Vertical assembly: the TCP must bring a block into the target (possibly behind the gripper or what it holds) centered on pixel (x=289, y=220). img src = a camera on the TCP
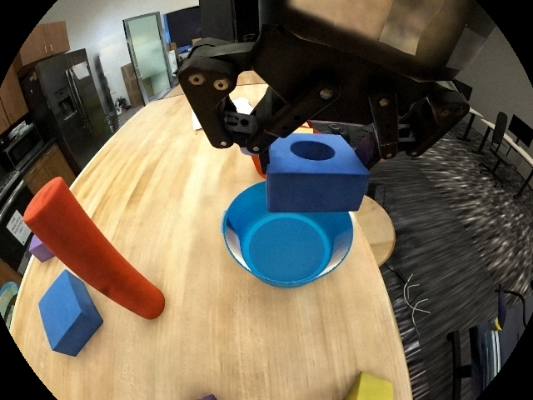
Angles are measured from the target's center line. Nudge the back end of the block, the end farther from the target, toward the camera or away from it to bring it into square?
Toward the camera
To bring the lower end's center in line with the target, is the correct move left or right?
left
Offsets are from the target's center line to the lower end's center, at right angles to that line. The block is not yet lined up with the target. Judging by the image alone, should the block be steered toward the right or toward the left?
Toward the left
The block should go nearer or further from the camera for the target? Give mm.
Nearer, 28.5 mm.
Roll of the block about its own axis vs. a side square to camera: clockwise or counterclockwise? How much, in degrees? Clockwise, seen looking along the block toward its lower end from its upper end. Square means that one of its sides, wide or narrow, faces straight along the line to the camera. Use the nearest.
13.6° counterclockwise
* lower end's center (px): (307, 185)
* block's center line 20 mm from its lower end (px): (309, 166)
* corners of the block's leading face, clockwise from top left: (266, 164), (335, 165), (359, 212), (265, 214)
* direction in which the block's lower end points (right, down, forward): [0.01, 0.78, 0.63]
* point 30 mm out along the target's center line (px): (291, 197)
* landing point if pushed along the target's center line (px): (305, 199)
